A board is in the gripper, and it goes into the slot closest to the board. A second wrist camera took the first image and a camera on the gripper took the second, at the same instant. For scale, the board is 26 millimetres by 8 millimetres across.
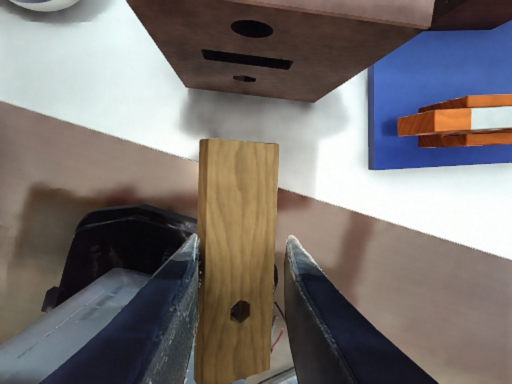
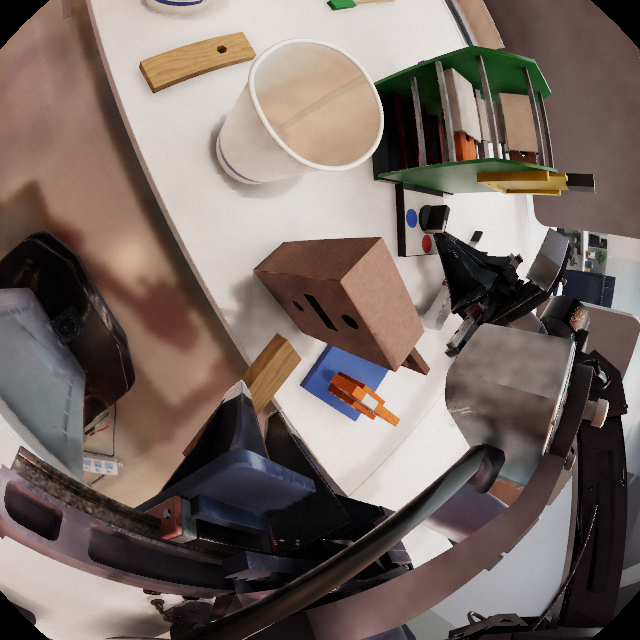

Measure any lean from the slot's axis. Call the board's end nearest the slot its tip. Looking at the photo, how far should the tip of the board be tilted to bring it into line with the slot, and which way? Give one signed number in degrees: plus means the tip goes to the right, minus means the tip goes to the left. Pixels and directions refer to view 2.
4°
